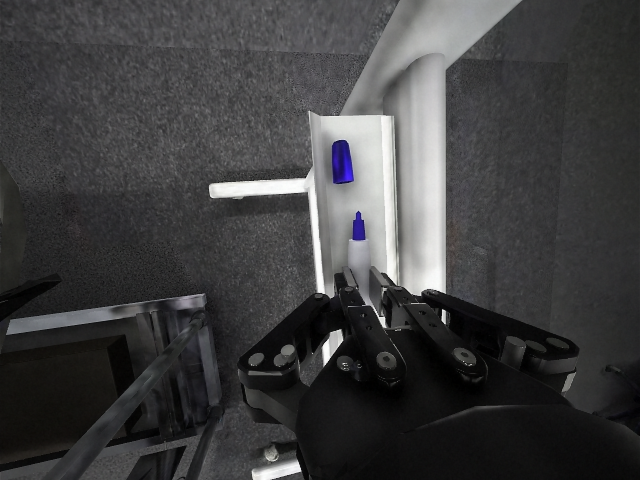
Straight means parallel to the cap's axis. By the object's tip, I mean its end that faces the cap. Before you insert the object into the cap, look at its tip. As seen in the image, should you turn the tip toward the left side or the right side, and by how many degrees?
The left side, 4 degrees

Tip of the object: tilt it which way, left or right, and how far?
4° to the left

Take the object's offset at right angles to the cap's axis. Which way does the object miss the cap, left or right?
right

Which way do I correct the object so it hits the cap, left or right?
left
